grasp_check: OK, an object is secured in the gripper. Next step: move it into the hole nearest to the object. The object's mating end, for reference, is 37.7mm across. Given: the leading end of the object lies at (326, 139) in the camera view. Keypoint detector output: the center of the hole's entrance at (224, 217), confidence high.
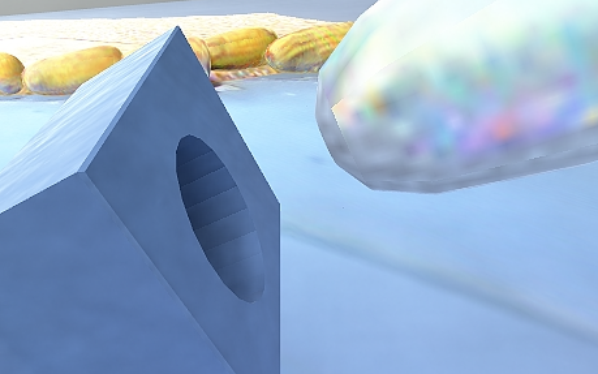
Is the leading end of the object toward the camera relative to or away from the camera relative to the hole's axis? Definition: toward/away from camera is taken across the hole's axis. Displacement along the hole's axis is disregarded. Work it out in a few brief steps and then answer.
Leading end at (326, 139), hole at (224, 217)
Gap along the axis ≈ 26.0 mm
Pushed straight in, it lands at (210, 192)
Its miss has a component of 2.7 px toward the camera
Scale that way ≈ 1.5 px/mm
Offset = 2.7 / 1.5 = 1.8 mm
Final answer: Toward
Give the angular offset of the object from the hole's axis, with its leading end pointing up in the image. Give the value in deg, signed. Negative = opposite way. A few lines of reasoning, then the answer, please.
Leading end at (326, 139)
30 mm back along its center line: (494, 60)
If it were straight, that would be at (495, 62)
The difference has a component of 1.9 px up in the image
At about 5.9 px/mm, that's 1.9 / 5.9 = 0.3 mm
Its tail end leans asin(0.3 / 30) = 1° that way, so its leading end points down in the image
Final answer: -1
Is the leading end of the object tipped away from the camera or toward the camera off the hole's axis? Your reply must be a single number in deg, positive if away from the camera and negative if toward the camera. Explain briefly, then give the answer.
If it were straight, the object would be seen about 84° from end-on
It's seen about 84° from end-on
Its tail end leans 84 - 84 = 0°
Final answer: 0
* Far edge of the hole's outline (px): (246, 205)
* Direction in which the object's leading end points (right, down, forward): [-0.83, 0.36, 0.42]
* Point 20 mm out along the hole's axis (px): (311, 180)
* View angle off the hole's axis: 71°
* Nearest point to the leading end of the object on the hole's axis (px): (340, 168)
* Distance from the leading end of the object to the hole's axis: 6.4 mm
